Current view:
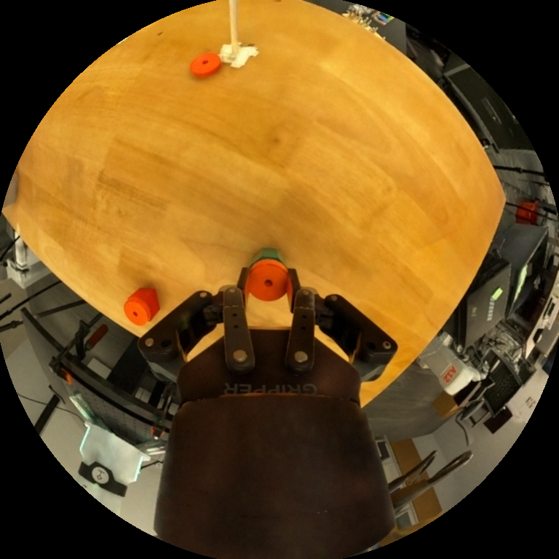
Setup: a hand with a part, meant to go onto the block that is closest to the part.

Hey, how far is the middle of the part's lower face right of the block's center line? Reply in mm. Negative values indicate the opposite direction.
0
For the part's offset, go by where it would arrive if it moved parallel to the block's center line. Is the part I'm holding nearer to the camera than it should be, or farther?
It's nearer than it should be.
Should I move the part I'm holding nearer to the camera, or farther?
I should move it farther.
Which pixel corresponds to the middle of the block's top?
(268, 275)
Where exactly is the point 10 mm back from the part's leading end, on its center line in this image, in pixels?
(268, 283)
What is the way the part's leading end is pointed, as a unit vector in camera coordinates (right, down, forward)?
[-0.04, -0.47, 0.88]
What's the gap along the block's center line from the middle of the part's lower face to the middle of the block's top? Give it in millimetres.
Hard to tell from this far: roughly 0 to 20 mm. A closer look would settle it.
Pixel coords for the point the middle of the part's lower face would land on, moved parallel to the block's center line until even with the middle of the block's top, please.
(268, 273)
